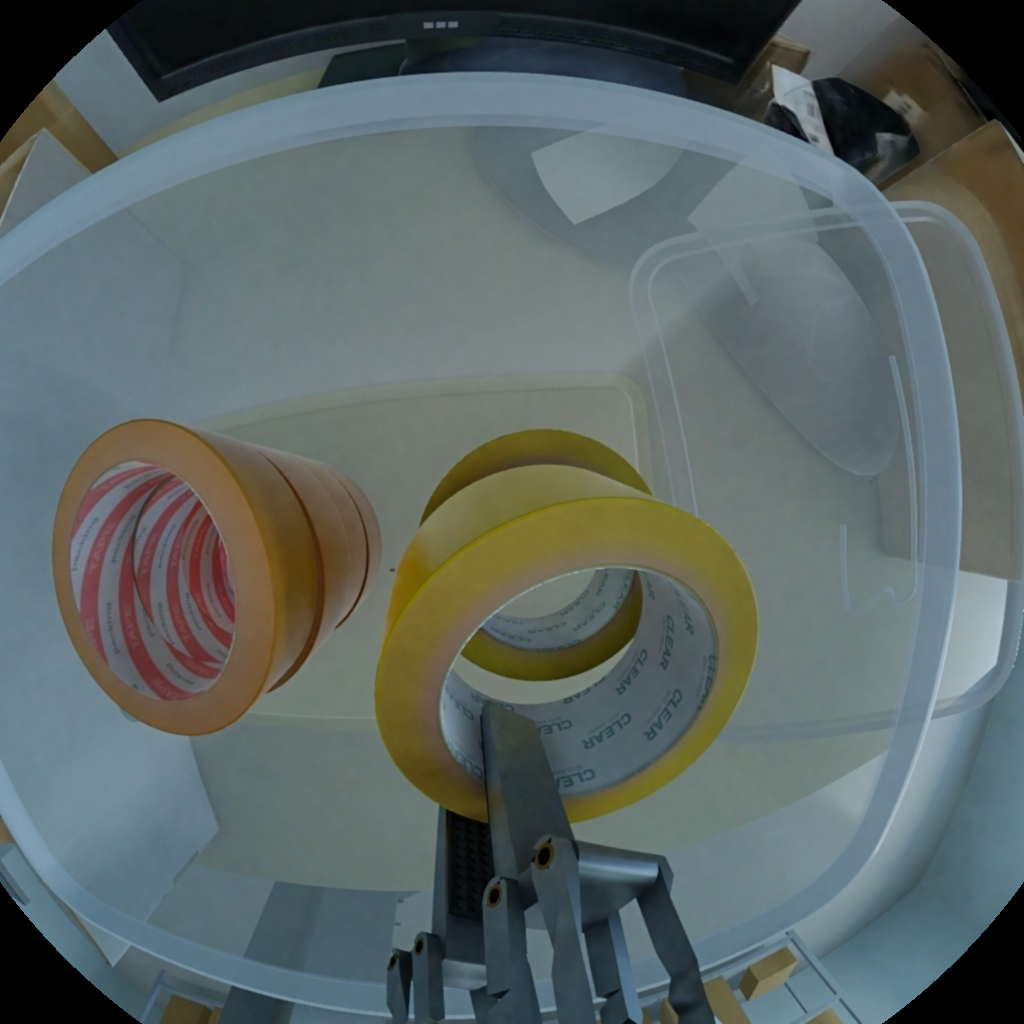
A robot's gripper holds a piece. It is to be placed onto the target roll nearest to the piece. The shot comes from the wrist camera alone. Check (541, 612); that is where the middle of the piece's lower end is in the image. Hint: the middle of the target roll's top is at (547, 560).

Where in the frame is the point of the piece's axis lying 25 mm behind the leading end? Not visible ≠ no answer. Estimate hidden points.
(557, 643)

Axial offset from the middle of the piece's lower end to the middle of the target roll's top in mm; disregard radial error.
Unclear from nearly end-on: about 9 to 29 mm. A side view would settle it.

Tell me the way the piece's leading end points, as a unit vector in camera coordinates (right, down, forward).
[-0.17, -0.23, 0.96]

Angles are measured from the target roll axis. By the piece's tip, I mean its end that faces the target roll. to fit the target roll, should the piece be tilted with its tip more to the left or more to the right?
right

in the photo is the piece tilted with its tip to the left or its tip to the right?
left

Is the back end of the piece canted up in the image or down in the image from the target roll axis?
Down

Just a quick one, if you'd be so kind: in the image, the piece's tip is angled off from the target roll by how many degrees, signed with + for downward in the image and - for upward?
-11°

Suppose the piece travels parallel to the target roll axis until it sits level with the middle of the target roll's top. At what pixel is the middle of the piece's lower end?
(533, 600)

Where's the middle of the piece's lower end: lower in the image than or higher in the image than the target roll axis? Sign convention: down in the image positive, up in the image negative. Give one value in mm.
18.3

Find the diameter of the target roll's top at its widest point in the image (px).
256

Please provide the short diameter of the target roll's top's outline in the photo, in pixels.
248

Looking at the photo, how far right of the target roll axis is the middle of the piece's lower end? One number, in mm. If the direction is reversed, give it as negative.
-6.0

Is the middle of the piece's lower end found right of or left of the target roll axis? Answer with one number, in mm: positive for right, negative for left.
-6.0

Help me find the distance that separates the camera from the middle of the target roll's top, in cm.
19.4 cm
